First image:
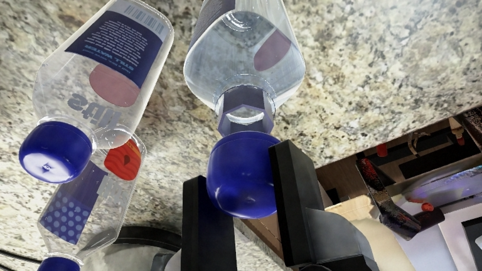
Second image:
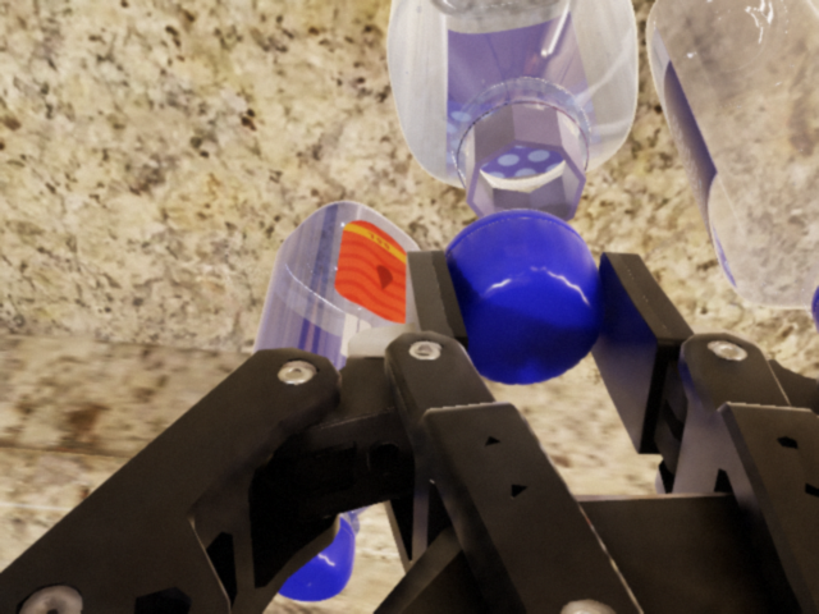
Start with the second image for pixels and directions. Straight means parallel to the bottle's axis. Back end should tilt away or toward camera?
away

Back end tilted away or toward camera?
toward

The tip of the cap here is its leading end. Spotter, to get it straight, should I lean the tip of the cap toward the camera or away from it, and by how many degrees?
Toward the camera, 3°

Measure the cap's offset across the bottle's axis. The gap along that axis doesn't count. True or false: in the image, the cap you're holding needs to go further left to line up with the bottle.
False

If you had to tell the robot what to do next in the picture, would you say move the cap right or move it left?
I'd say move it right.

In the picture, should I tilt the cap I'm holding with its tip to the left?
No

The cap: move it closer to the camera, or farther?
Closer

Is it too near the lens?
No
